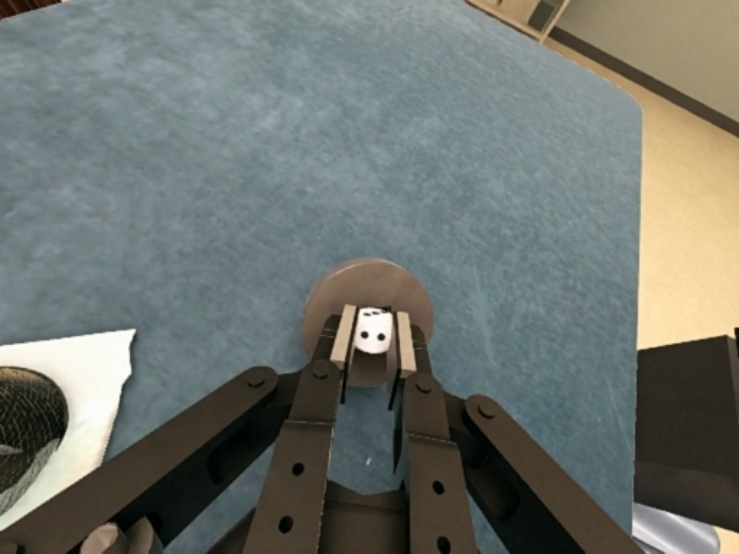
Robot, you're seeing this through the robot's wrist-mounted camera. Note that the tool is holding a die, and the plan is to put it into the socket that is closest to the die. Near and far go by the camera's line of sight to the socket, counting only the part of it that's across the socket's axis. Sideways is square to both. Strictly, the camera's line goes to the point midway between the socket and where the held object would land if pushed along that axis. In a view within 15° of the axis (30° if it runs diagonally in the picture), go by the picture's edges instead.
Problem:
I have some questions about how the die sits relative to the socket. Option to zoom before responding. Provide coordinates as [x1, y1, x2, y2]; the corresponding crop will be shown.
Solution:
[320, 250, 470, 400]
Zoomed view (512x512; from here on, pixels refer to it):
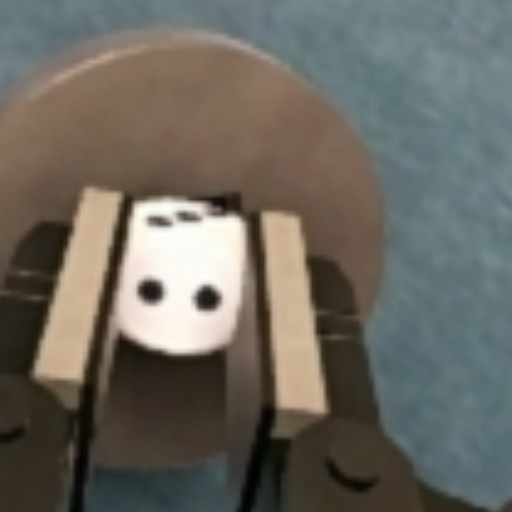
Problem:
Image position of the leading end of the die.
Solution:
(181, 253)
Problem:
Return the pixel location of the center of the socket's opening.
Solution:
(173, 269)
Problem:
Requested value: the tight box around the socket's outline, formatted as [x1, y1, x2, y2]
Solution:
[95, 192, 245, 345]
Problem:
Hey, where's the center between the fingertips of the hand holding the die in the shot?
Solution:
(180, 288)
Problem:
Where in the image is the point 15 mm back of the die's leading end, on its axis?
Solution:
(179, 291)
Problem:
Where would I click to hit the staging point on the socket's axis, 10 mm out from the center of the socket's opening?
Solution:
(188, 298)
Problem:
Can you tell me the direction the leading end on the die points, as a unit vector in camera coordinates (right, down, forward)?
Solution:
[0.04, -0.16, 0.99]
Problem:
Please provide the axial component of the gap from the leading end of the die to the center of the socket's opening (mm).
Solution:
3 mm
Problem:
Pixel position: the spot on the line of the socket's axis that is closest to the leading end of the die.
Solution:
(178, 279)
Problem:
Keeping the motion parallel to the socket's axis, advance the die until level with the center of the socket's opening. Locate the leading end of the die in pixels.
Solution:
(176, 244)
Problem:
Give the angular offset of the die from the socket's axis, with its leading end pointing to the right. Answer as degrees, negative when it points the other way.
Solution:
10
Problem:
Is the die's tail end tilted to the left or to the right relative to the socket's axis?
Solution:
left
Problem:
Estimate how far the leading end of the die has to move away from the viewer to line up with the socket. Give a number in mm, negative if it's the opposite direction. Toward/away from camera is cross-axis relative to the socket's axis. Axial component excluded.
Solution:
3
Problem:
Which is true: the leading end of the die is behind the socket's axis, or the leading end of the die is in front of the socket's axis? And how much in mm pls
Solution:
in front, 3 mm
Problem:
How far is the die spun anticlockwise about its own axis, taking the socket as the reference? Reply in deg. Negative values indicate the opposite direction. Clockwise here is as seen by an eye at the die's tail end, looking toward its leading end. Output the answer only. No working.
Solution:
-11
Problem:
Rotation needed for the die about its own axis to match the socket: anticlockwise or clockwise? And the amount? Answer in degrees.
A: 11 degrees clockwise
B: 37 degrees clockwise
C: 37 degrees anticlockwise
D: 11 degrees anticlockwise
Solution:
D
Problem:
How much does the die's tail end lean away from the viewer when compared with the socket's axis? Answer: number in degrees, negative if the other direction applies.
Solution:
-10
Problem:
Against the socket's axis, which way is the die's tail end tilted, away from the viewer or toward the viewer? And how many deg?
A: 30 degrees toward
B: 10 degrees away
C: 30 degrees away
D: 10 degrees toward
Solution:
D
